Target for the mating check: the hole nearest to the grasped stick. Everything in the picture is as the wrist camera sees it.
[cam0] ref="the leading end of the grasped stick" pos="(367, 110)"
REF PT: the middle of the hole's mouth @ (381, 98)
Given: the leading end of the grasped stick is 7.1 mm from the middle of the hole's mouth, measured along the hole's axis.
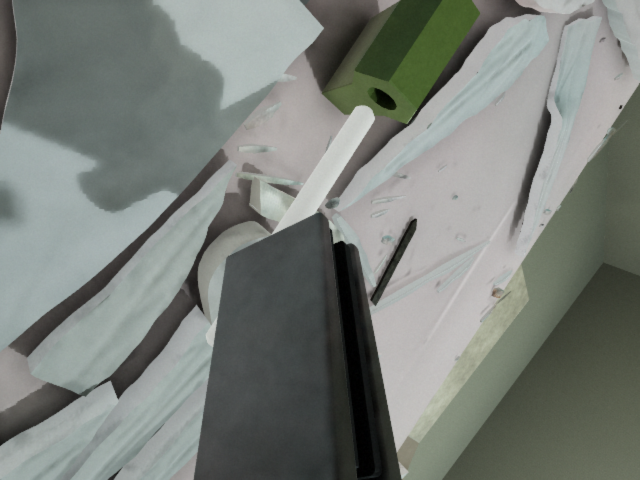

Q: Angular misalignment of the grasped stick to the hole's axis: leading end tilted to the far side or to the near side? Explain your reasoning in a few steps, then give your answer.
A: If it were straight, the grasped stick would be seen about 70° from end-on
It's seen about 61° from end-on
Its rear end leans 70 - 61 = 9° to the near side, so its leading end points to the far side
=> Far side
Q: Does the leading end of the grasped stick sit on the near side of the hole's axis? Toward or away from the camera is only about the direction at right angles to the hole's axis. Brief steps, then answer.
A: Leading end at (367, 110), hole at (381, 98)
Gap along the axis ≈ 7.1 mm
Pushed straight in, it lands at (380, 90)
Its miss has a component of 6.2 px to the near side
Scale that way ≈ 1.35 px/mm
Offset = 6.2 / 1.35 = 4.6 mm
=> Yes
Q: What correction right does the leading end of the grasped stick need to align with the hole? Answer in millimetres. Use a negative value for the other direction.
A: 1.7
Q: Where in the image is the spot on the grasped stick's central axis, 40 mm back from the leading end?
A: (295, 220)
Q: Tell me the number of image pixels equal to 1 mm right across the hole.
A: 3.2
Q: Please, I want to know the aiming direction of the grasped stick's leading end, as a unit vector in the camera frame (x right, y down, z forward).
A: [0.53, -0.83, 0.18]
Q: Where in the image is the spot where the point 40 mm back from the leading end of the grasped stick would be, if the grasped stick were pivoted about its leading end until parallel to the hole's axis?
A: (293, 222)
